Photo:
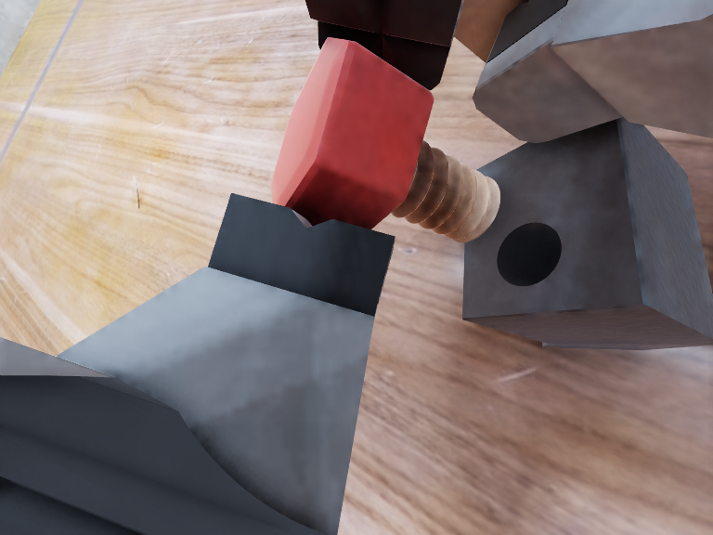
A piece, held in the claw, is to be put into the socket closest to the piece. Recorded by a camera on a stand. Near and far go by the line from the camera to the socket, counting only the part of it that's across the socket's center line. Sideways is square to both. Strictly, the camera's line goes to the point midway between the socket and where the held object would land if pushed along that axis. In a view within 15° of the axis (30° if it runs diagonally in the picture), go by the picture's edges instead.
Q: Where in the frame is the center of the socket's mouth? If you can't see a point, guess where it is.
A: (526, 254)

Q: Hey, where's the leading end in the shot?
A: (474, 211)

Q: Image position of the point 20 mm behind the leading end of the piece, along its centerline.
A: (383, 168)

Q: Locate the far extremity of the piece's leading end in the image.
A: (454, 202)

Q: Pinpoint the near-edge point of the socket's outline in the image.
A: (554, 268)

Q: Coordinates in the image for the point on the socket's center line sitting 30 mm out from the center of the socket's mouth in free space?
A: (410, 197)

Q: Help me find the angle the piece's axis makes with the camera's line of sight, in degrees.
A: 47.5

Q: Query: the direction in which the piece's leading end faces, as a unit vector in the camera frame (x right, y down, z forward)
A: [0.85, 0.25, 0.46]

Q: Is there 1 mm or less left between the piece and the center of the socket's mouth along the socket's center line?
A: No

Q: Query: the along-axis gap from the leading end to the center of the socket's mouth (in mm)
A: 15

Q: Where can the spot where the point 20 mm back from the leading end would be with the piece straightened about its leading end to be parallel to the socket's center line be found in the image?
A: (385, 165)

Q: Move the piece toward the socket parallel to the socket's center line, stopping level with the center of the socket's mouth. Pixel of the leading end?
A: (523, 237)

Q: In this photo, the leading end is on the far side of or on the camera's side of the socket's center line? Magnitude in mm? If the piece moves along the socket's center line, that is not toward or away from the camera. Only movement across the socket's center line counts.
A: 3 mm to the far side

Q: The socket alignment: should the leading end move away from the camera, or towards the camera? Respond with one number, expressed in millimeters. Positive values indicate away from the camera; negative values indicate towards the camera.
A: -3

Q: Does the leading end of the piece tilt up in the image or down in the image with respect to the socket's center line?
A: Up

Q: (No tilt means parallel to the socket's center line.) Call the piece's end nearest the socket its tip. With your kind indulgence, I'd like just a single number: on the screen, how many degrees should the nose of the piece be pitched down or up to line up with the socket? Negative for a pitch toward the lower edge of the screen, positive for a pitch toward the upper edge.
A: -1.5°
